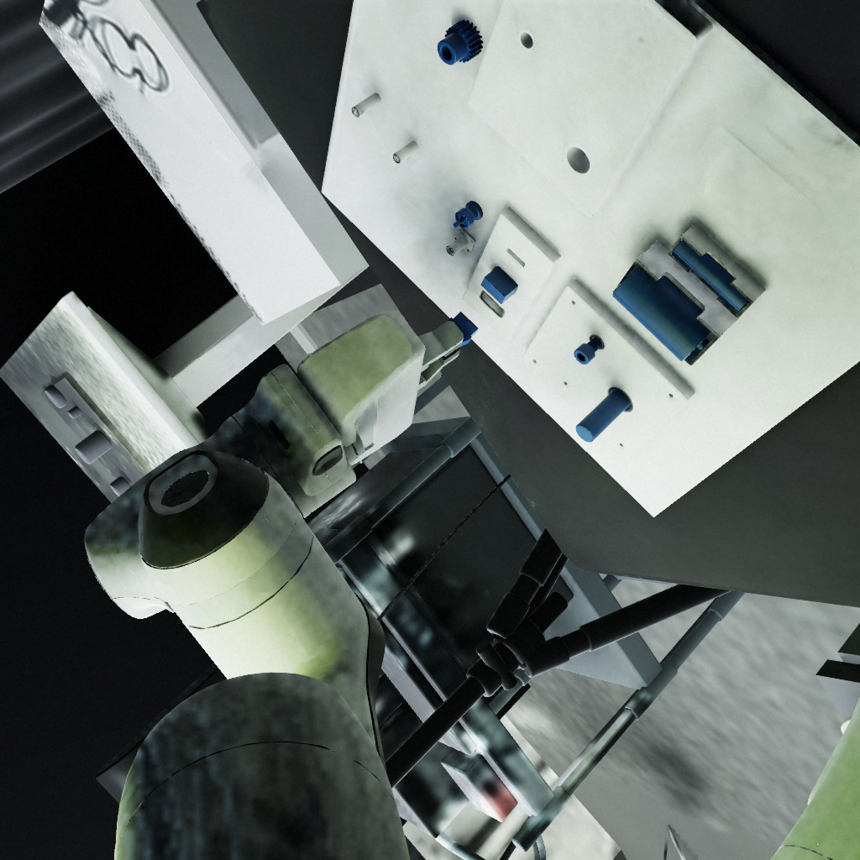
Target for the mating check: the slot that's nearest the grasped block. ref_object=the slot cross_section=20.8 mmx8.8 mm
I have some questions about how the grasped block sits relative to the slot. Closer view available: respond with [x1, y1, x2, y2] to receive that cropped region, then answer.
[440, 240, 540, 340]
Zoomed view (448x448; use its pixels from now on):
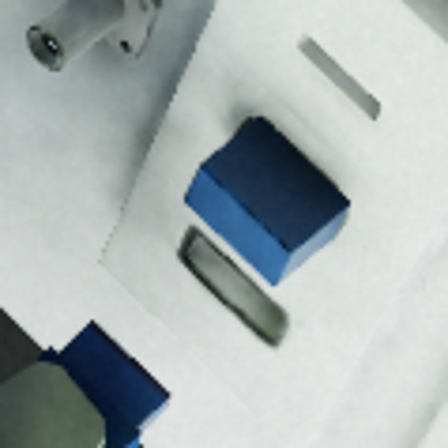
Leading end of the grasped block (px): (130,363)
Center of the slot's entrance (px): (233,287)
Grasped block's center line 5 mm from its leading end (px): (109,383)
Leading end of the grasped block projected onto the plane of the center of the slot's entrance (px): (223,285)
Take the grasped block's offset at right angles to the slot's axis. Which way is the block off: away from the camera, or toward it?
away
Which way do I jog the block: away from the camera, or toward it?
toward
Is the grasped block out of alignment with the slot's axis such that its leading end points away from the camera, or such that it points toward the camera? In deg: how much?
Toward, 11°
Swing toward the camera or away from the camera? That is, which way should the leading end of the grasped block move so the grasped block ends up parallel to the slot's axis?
Away
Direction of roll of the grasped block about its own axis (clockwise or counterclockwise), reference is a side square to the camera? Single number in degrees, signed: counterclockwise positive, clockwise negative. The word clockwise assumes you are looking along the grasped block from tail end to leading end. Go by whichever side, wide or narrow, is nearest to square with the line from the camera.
10
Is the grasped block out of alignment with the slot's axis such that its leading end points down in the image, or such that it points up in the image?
Up
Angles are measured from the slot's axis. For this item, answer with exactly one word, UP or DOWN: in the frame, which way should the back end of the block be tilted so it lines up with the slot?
UP
